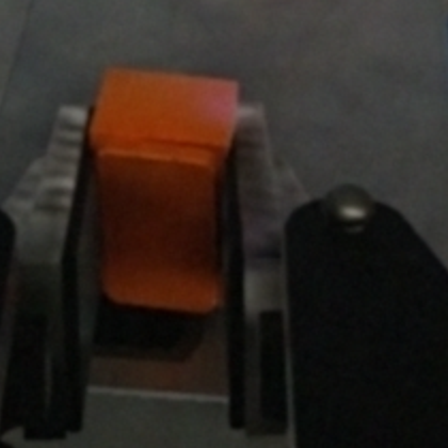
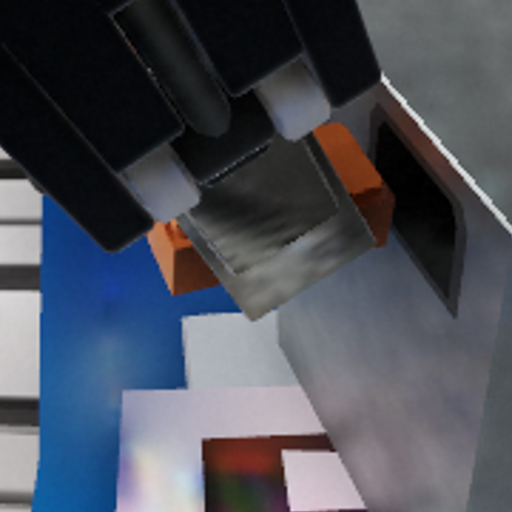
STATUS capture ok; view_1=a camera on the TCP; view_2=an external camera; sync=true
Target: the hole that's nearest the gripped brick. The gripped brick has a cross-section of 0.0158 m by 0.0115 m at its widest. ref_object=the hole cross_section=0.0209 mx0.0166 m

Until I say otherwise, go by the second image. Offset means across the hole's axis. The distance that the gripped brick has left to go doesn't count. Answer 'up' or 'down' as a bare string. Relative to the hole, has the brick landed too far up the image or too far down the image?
up
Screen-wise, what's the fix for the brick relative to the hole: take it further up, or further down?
Take it further down on the screen.
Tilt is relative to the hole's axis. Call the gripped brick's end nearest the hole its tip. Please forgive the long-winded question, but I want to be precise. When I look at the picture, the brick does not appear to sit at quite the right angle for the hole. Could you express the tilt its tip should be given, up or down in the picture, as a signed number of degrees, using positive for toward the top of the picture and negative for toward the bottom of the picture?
+3°
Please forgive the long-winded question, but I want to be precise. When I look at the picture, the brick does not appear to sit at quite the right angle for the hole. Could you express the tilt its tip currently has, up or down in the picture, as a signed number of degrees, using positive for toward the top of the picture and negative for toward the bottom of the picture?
-3°
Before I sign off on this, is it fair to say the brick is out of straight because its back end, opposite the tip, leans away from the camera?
No
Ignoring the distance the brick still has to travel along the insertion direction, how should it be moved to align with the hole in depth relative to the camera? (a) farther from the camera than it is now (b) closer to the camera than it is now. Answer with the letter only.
b
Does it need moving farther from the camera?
No.
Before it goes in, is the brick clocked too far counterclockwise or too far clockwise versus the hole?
clockwise
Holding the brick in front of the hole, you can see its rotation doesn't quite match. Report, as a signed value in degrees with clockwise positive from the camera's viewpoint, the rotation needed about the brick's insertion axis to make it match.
-3 degrees
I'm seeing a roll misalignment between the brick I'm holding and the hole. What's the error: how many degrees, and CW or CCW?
3° CW
